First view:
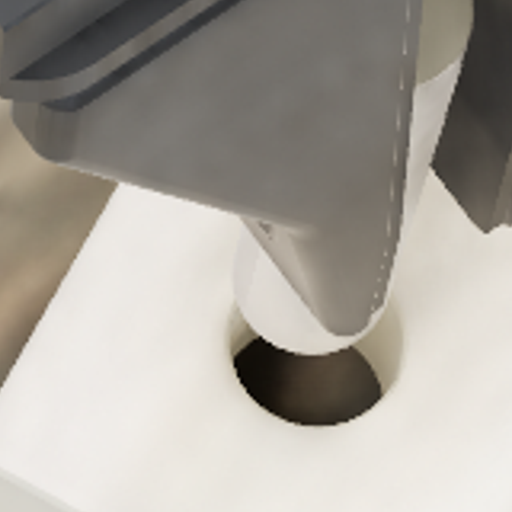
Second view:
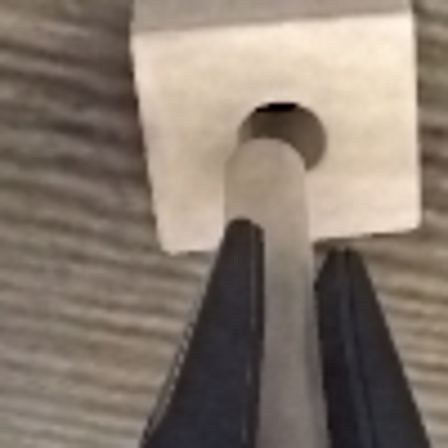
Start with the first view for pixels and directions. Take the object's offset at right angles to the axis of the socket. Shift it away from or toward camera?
Toward

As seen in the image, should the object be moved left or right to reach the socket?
Right

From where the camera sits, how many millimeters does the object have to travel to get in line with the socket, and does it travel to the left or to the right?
1.1 mm, to the right
